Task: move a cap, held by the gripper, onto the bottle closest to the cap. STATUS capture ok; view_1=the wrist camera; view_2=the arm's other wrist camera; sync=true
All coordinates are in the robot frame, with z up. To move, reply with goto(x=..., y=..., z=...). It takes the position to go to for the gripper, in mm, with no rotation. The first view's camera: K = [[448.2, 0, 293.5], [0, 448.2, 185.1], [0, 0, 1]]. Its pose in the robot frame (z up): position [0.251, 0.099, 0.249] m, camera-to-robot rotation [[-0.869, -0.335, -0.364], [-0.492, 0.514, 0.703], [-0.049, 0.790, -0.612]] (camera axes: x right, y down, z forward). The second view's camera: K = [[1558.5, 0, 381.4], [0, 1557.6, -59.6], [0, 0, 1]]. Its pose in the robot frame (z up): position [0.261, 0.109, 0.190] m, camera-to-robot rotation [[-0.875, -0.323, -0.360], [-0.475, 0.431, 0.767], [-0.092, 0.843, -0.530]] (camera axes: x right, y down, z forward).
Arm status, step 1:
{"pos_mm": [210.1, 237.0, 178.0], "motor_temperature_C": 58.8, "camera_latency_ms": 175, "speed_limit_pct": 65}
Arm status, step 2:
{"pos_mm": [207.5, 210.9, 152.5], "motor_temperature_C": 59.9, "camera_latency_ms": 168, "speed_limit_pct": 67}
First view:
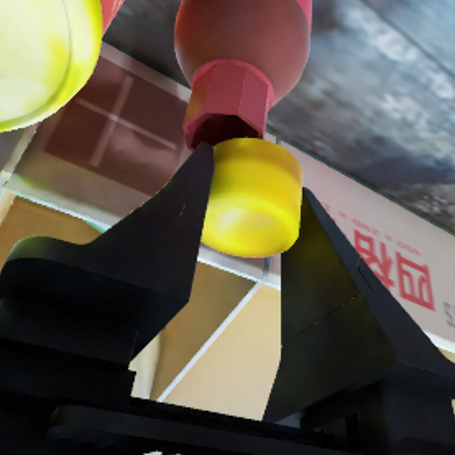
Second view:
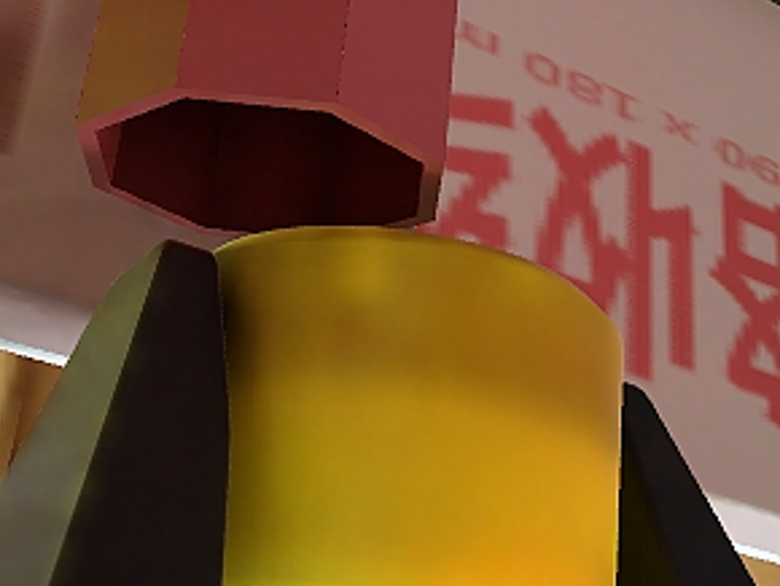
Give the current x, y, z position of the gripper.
[207.5, 210.9, 152.5]
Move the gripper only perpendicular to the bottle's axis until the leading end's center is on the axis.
goto(x=220.0, y=210.4, z=152.5)
